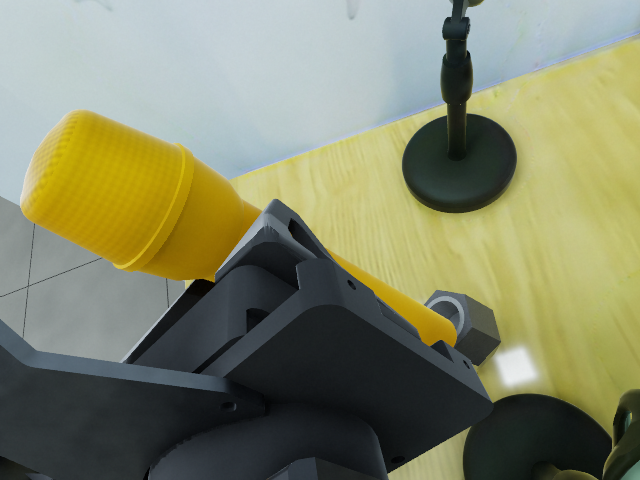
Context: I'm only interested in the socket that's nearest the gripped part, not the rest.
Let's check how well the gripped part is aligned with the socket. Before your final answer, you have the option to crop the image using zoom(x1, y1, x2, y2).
zoom(370, 240, 540, 410)
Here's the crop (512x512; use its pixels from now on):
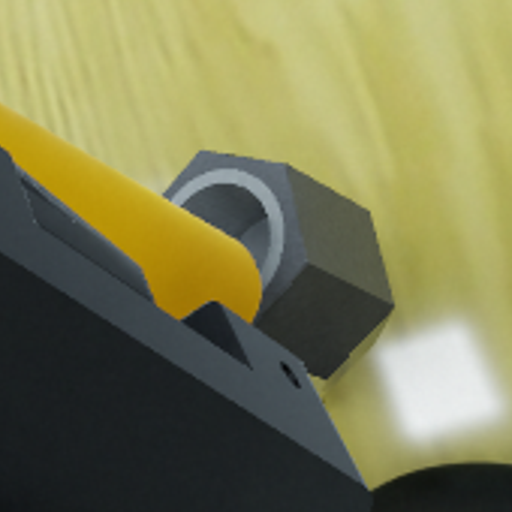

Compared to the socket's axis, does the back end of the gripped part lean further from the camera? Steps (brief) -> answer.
If it were straight, the gripped part would be seen about 37° from end-on
It's seen about 30° from end-on
Its back end leans 37 - 30 = 7° nearer to the camera, so its leading end points further from the camera
=> no

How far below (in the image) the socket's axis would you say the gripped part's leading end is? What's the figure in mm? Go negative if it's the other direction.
10.6

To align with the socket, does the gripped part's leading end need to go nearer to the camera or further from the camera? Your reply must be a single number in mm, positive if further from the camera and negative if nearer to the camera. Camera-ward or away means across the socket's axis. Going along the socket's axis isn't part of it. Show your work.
Leading end at (213, 291), socket at (216, 241)
Gap along the axis ≈ 15.5 mm
Pushed straight in, it lands at (253, 310)
Its miss has a component of 61.7 px nearer to the camera
Scale that way ≈ 3.73 px/mm
Offset = 61.7 / 3.73 = 16.5 mm
=> 16.5
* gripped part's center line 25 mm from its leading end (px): (153, 264)
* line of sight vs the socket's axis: 38°
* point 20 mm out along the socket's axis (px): (164, 216)
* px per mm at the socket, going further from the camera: 3.5
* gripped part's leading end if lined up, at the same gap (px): (176, 222)
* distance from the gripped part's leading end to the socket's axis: 19.7 mm
